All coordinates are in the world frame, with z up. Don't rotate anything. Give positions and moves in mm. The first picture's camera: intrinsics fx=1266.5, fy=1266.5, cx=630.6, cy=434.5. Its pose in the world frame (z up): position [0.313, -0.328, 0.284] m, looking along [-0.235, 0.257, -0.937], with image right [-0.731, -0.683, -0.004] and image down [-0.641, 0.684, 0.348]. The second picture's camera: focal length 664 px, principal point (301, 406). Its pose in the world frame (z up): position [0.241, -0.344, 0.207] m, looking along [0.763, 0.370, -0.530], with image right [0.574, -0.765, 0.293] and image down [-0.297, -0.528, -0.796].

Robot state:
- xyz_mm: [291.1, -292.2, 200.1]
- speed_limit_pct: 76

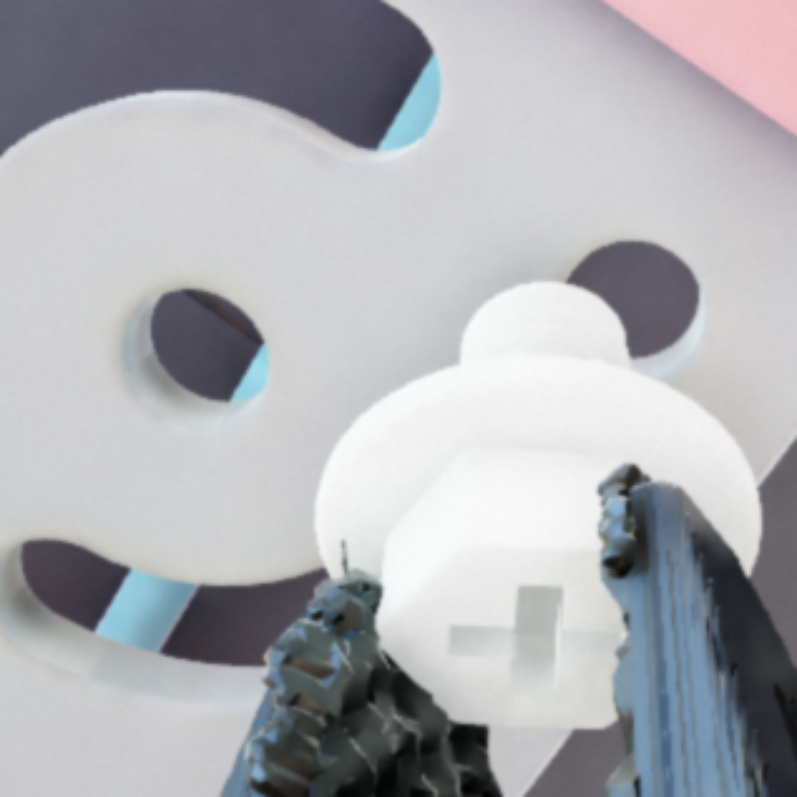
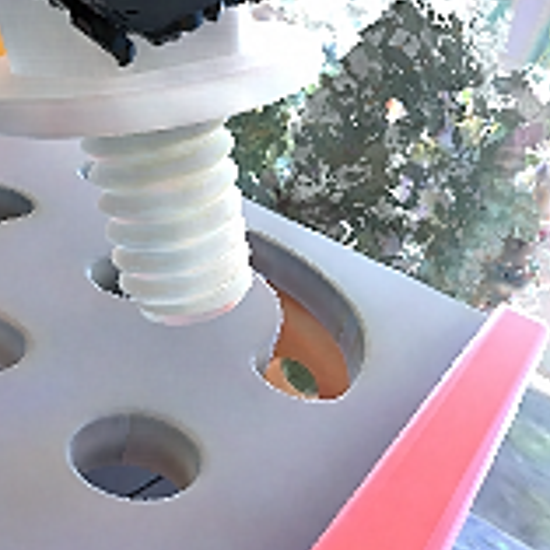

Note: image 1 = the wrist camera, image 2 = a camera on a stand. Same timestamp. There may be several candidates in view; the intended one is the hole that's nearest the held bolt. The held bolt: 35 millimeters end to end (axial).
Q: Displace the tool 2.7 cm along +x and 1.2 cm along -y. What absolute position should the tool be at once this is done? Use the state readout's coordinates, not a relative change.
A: [318.1, -304.2, 200.1]
